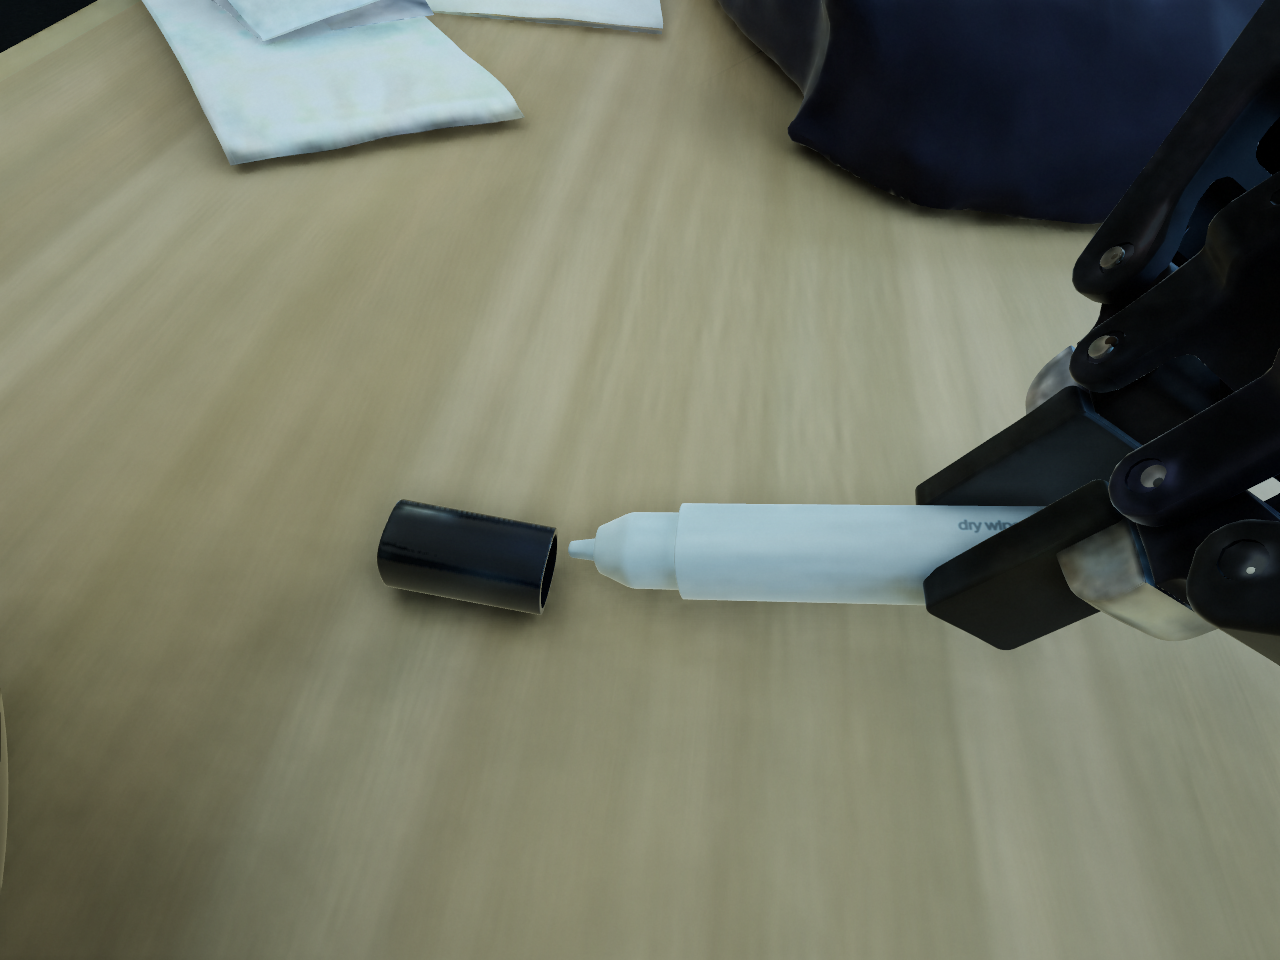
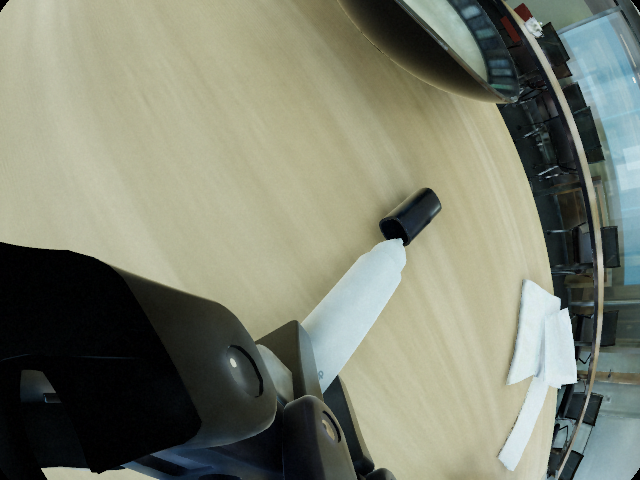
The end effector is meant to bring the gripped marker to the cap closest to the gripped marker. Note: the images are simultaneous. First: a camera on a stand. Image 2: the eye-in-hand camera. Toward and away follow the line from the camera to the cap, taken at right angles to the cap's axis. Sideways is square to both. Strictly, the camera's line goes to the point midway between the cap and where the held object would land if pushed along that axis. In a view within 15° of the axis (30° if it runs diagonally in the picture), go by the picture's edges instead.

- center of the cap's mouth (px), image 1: [549, 571]
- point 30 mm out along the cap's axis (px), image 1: [683, 596]
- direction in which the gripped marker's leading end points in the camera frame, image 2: [0.57, -0.49, 0.66]
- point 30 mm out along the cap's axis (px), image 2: [355, 267]
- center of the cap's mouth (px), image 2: [394, 232]
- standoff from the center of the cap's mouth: 4 mm
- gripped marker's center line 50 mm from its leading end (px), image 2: [349, 309]
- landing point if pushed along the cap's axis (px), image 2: [404, 236]
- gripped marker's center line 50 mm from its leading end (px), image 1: [804, 553]
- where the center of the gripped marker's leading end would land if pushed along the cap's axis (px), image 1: [552, 546]
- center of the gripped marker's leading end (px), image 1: [568, 549]

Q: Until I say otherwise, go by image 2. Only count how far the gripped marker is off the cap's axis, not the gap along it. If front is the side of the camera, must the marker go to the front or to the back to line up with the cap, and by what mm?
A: To the back, 4 mm.

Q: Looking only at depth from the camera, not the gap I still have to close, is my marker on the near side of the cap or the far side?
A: It's on the near side.

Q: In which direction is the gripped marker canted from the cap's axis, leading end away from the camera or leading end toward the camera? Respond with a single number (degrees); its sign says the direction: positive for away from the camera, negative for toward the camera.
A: 14

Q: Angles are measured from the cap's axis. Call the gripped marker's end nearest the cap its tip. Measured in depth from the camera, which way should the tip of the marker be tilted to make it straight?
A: Toward the camera
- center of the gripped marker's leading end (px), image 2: [400, 240]

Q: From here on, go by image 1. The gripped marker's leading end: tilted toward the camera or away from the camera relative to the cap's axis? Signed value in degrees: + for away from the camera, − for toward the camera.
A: 13

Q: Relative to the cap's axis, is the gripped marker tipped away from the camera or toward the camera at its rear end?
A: toward

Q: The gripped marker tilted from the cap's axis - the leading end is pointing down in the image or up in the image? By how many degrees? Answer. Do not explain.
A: down, 9°

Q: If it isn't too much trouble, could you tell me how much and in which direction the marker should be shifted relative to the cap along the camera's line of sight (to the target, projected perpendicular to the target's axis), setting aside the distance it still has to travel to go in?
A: 3 mm away from the camera

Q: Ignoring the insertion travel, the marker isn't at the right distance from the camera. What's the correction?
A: Move it farther from the camera.
